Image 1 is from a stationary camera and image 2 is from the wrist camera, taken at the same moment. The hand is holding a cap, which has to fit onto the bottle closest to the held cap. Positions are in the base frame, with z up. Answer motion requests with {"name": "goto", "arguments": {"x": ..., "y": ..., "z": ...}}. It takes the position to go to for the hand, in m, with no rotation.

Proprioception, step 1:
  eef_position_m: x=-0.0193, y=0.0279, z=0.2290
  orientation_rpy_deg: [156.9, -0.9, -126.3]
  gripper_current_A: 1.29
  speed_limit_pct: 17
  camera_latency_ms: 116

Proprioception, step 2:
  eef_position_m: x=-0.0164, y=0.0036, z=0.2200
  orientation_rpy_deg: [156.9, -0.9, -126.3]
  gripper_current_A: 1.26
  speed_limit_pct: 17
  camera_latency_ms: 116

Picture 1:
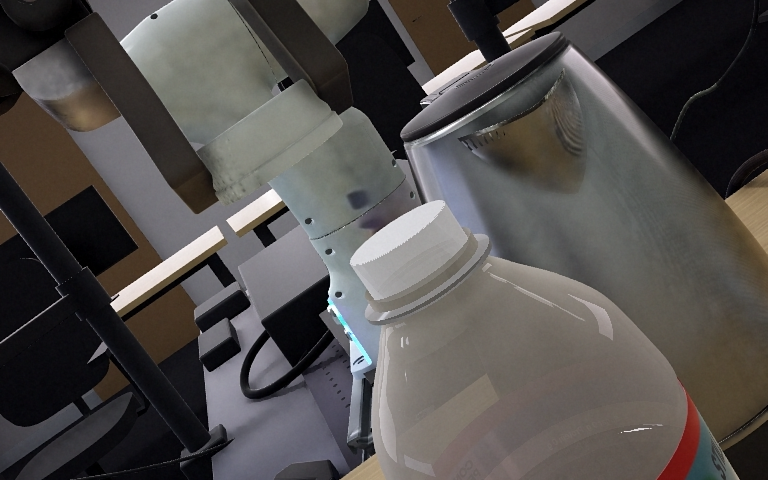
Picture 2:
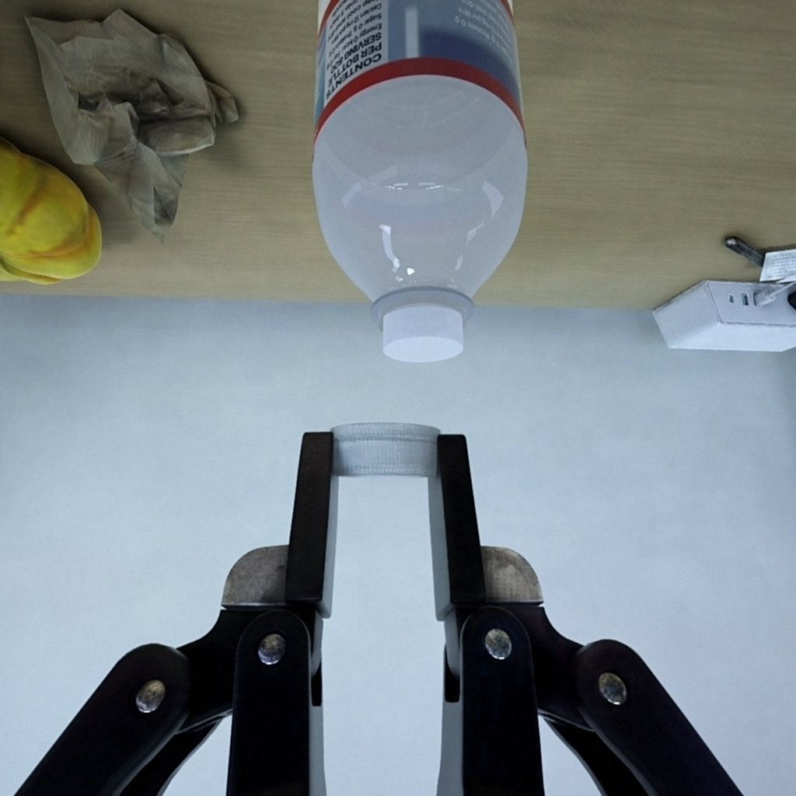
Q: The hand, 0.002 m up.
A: {"name": "goto", "arguments": {"x": -0.0164, "y": 0.0036, "z": 0.2220}}

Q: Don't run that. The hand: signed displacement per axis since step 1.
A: x=0.0029, y=-0.0243, z=-0.0090
